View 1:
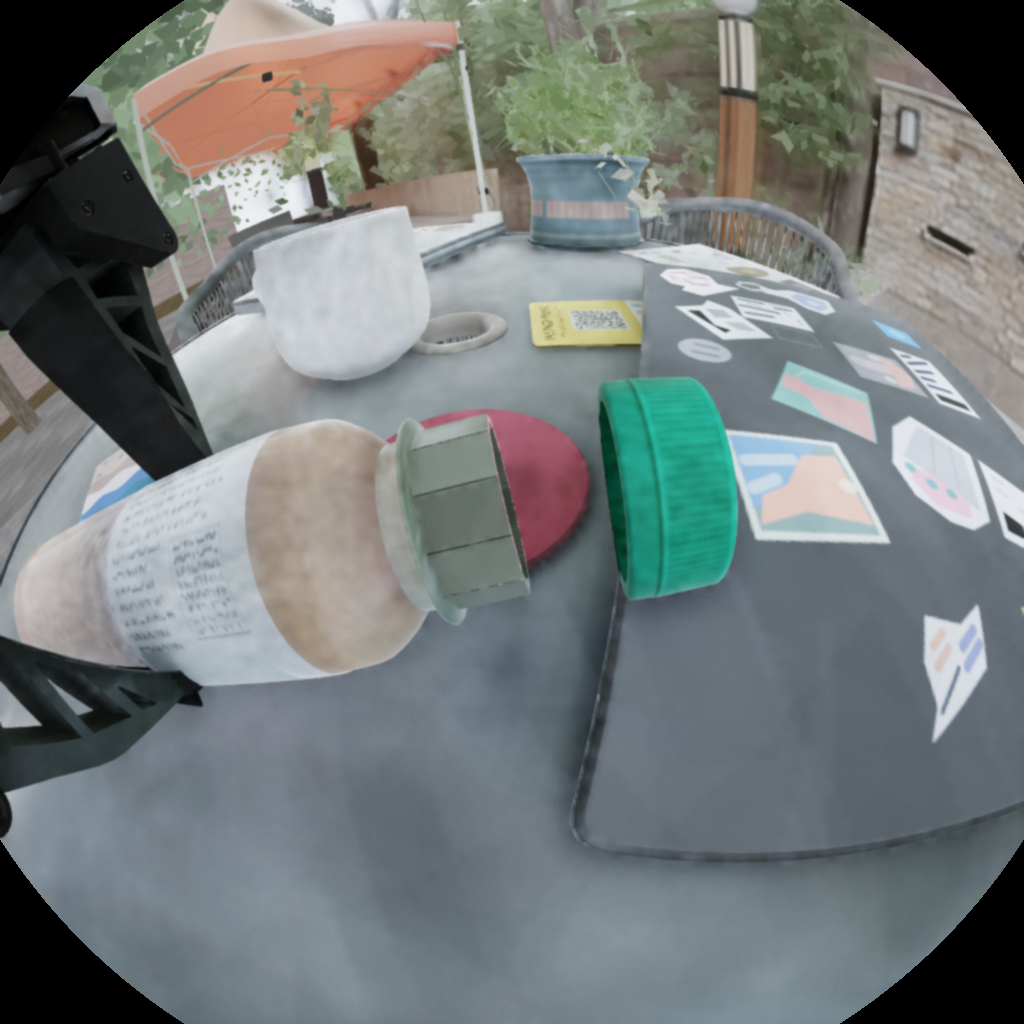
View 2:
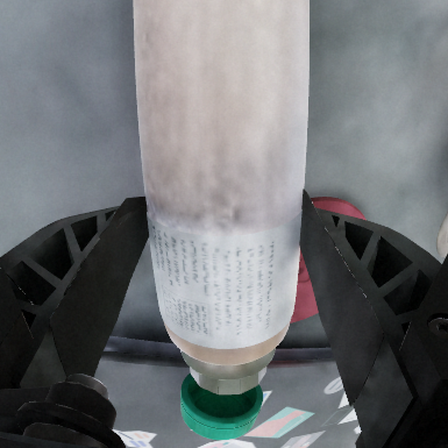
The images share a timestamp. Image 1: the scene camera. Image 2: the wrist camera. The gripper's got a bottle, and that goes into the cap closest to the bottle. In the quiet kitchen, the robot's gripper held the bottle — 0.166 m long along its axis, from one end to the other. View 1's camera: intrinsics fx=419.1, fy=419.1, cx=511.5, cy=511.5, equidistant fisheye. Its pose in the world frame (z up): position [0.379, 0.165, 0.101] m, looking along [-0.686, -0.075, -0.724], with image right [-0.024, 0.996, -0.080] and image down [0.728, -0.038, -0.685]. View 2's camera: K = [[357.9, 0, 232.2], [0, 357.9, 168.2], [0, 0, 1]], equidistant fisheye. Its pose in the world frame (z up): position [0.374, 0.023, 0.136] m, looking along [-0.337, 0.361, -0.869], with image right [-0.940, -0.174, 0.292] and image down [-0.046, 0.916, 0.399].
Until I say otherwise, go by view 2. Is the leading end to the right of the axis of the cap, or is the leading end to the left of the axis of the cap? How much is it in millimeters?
0 mm

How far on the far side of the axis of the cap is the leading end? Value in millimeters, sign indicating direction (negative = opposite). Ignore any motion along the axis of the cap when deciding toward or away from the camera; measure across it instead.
0

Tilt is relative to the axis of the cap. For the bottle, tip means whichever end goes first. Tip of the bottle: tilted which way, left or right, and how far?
8° to the right

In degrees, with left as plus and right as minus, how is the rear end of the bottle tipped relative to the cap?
+8°

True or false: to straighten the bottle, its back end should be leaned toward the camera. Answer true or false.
false

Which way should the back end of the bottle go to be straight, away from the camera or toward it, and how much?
Away from the camera, 5 degrees.
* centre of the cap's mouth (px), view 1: (613, 491)
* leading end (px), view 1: (509, 503)
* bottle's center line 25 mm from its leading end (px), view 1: (387, 532)
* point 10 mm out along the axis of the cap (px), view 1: (560, 498)
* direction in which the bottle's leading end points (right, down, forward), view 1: [0.97, -0.23, -0.05]
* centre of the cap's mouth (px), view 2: (222, 391)
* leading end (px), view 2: (228, 365)
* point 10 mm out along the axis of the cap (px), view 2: (225, 378)
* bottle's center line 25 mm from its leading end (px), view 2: (227, 328)
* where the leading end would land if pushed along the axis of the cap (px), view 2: (223, 392)
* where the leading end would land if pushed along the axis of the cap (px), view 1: (613, 489)

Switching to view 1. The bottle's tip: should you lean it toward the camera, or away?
toward

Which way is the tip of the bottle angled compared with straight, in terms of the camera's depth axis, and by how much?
Away from the camera, 7°
